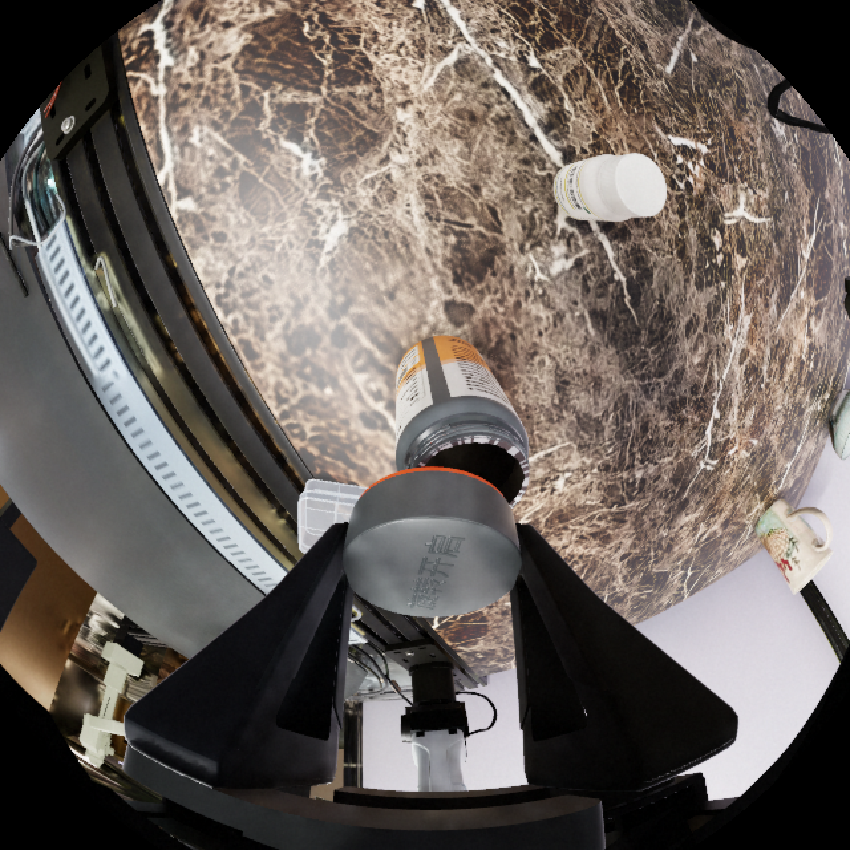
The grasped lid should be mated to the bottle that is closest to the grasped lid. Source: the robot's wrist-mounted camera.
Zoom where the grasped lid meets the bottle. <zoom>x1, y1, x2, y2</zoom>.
<zoom>230, 360, 550, 680</zoom>
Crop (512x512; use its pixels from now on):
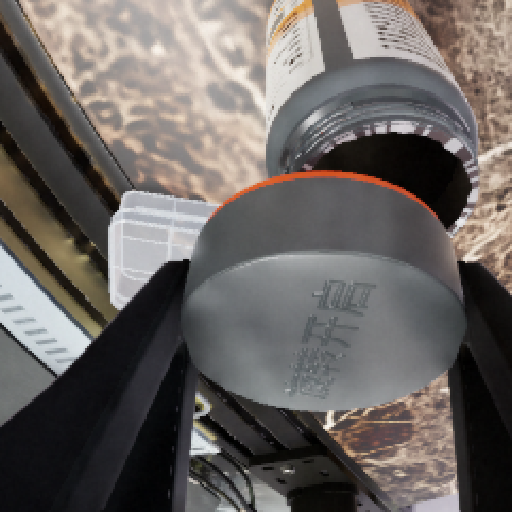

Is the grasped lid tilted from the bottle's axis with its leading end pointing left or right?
right

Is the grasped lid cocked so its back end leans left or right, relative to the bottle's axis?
left

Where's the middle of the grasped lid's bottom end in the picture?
[323, 268]

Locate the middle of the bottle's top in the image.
[385, 203]

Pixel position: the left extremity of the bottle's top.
[287, 221]

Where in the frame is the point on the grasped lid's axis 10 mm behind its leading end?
[323, 308]

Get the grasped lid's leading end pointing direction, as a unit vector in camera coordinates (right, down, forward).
[0.02, -0.52, 0.85]

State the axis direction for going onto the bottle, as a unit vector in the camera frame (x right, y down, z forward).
[-0.07, -0.52, 0.85]

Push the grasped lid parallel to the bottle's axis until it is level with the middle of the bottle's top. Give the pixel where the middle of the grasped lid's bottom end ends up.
[317, 210]

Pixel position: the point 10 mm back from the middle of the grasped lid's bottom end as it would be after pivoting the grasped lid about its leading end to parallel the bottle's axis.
[327, 308]
